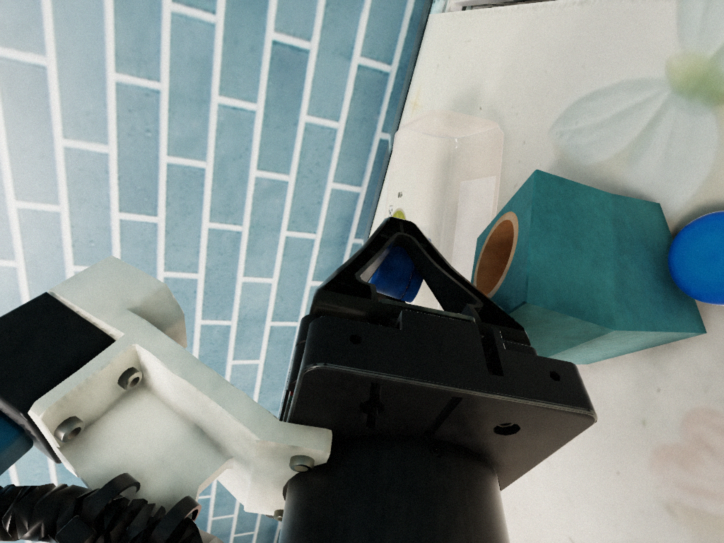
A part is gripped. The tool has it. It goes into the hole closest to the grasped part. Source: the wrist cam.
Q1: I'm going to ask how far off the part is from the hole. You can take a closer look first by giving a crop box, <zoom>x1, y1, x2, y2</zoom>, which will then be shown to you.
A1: <zoom>340, 120, 570, 350</zoom>
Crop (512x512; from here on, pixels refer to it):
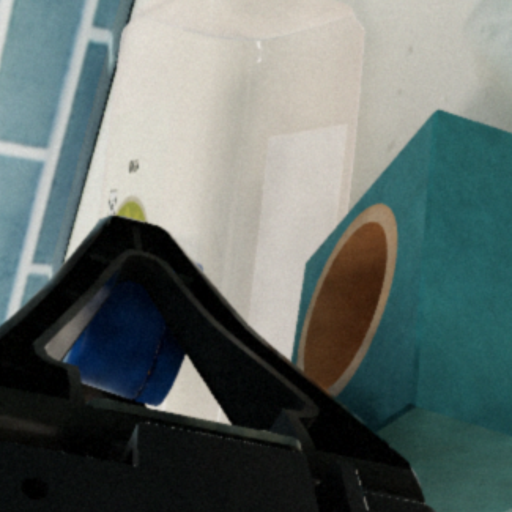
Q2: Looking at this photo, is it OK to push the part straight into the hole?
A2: No. Shift the part 15 mm toward the top of the picture and 21 mm to the near side. Then slide it straight in.
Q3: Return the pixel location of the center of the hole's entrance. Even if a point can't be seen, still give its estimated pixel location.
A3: (342, 306)
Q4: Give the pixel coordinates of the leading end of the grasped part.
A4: (177, 335)
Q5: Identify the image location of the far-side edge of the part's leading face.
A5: (167, 329)
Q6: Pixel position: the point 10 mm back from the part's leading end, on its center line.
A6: (130, 320)
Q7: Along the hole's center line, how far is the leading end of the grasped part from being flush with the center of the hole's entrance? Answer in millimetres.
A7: 23 mm
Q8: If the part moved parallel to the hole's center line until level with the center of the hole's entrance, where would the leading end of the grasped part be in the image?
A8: (285, 368)
